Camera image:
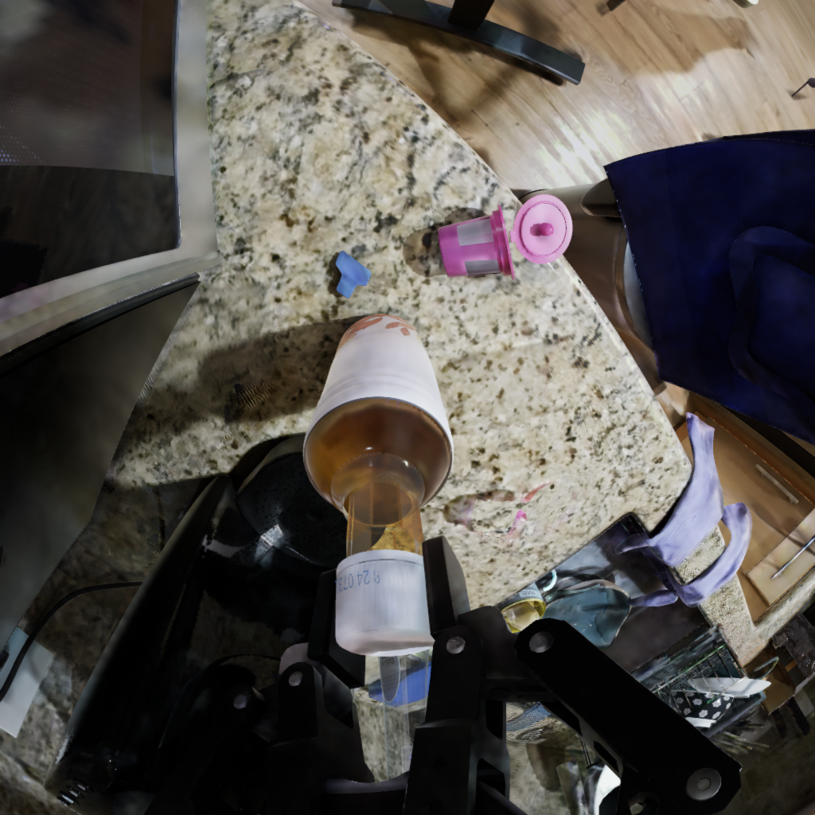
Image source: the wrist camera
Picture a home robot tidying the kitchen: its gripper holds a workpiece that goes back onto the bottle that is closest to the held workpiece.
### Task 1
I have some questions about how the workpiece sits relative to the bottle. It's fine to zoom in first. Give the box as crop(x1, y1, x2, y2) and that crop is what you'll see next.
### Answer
crop(280, 450, 470, 640)
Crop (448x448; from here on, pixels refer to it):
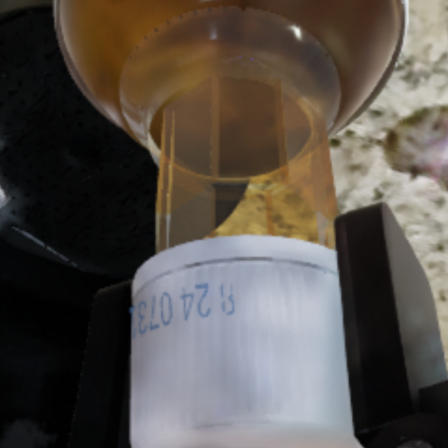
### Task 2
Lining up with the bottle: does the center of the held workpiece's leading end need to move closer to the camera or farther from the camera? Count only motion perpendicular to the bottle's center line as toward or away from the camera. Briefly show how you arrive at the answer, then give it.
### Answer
Leading end at [246, 288], bottle at [246, 241]
Gap along the axis ≈ 4.1 mm
Pushed straight on, it lands at [246, 266]
Its miss has a component of 24.6 px farther from the camera
Scale that way ≈ 5.0 px/mm
Offset = 24.6 / 5.0 = 4.9 mm
So: Closer
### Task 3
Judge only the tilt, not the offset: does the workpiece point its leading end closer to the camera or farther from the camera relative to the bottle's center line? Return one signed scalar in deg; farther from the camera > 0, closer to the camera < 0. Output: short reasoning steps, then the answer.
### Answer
If it were straight, the workpiece would be seen about 48° from end-on
It's seen about 64° from end-on
Its rear end leans 64 - 48 = 16° farther from the camera, so its leading end points closer to the camera
So: -16
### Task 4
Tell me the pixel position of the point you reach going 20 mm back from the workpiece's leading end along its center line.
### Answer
[253, 426]
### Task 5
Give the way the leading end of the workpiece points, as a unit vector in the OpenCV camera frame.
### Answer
[-0.07, -0.65, 0.75]
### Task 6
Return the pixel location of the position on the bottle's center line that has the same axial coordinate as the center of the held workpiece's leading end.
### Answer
[246, 263]
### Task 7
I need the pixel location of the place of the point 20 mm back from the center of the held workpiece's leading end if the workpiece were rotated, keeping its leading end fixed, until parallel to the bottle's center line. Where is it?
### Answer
[249, 408]
